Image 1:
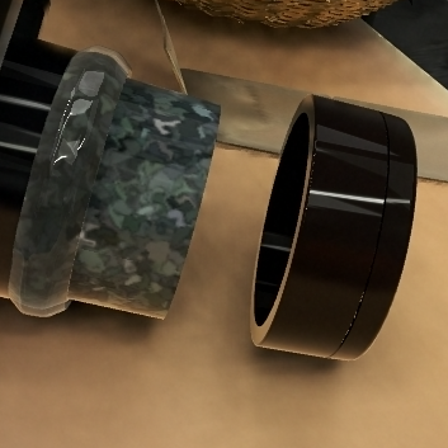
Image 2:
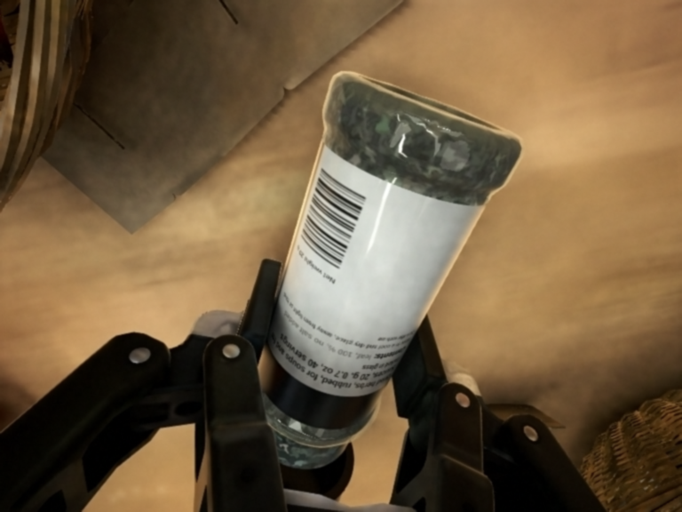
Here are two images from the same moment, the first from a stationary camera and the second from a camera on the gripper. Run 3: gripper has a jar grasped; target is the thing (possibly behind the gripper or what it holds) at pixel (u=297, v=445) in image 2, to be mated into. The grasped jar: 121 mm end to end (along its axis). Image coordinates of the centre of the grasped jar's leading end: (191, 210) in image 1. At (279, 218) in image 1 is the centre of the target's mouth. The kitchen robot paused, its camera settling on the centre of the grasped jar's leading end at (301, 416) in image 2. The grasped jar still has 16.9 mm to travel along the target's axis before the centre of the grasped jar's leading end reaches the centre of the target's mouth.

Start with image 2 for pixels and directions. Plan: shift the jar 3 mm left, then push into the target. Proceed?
No. That move goes the wrong way. Tilt the jar's tail end 2° farther from the camera, pivoting on its leading end. Move the jar 3 mm right. Then guide it straight in.
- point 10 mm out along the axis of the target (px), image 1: (229, 207)
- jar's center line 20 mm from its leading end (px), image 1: (81, 183)
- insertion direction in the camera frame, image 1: [0.94, 0.21, 0.26]
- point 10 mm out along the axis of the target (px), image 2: (303, 430)
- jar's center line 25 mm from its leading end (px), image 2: (319, 373)
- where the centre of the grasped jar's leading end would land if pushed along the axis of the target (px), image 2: (291, 443)
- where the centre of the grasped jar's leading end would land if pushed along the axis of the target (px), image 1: (279, 228)
